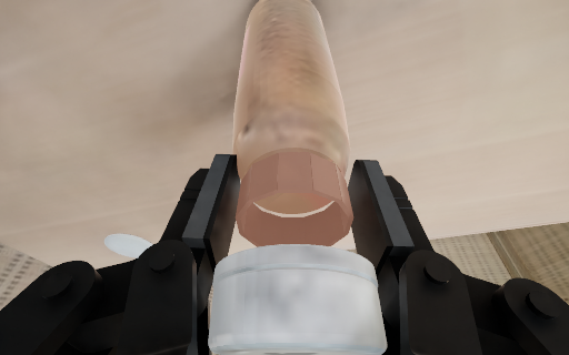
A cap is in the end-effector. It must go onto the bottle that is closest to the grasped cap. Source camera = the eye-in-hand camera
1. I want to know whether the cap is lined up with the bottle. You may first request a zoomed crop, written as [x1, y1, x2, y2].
[190, 115, 430, 355]
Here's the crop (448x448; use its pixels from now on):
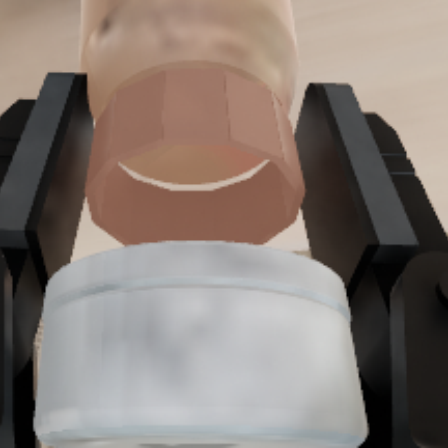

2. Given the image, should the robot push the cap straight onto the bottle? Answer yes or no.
No. Swing the cap's rear end 5.6° towards the camera, pivoting on its leading end. Then guide it straight on.

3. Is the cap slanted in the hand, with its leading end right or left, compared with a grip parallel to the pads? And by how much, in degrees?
Left, 1.3°
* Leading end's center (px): [194, 298]
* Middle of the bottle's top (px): [194, 208]
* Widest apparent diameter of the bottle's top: 219 px
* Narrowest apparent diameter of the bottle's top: 121 px
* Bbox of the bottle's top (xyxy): [84, 138, 303, 259]
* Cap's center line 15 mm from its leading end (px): [195, 424]
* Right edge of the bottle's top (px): [304, 207]
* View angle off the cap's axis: 72.9°
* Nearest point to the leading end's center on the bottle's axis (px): [195, 297]
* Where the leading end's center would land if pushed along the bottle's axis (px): [193, 209]
